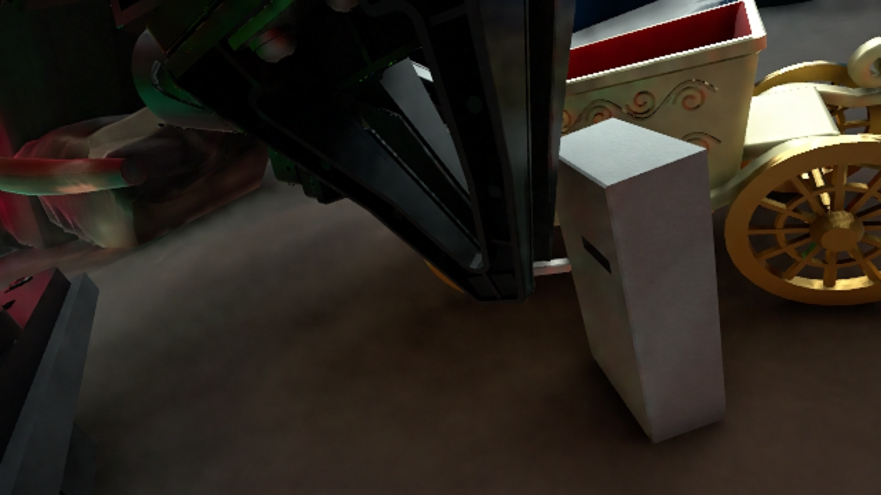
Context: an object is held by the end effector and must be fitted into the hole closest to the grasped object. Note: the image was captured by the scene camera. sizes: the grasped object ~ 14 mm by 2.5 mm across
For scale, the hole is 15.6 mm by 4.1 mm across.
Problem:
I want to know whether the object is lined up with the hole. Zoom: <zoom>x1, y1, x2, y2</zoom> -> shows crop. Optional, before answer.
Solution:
<zoom>520, 190, 660, 330</zoom>
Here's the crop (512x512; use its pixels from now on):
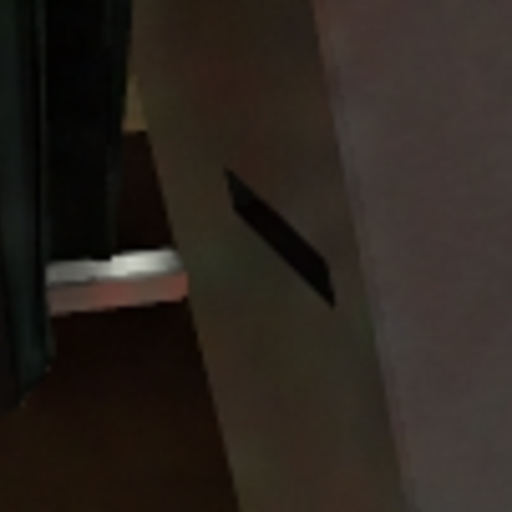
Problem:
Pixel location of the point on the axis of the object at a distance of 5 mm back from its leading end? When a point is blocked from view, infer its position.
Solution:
(108, 281)
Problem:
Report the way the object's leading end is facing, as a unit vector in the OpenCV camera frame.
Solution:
[0.99, -0.11, 0.03]
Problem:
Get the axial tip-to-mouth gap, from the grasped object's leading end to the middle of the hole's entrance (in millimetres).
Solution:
6.8 mm
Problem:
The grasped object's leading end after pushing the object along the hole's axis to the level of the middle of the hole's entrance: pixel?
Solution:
(279, 237)
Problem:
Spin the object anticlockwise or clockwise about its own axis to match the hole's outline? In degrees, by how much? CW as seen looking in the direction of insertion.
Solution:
Anticlockwise, 11°
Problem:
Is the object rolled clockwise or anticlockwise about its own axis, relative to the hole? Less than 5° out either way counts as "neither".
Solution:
Clockwise
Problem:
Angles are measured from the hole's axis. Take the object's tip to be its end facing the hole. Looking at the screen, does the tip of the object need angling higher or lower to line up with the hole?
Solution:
Higher
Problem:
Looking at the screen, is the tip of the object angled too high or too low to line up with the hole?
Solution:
Too low
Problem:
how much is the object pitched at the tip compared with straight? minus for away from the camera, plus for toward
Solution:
-5°
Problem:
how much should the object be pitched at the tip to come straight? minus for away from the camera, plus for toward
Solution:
+5°
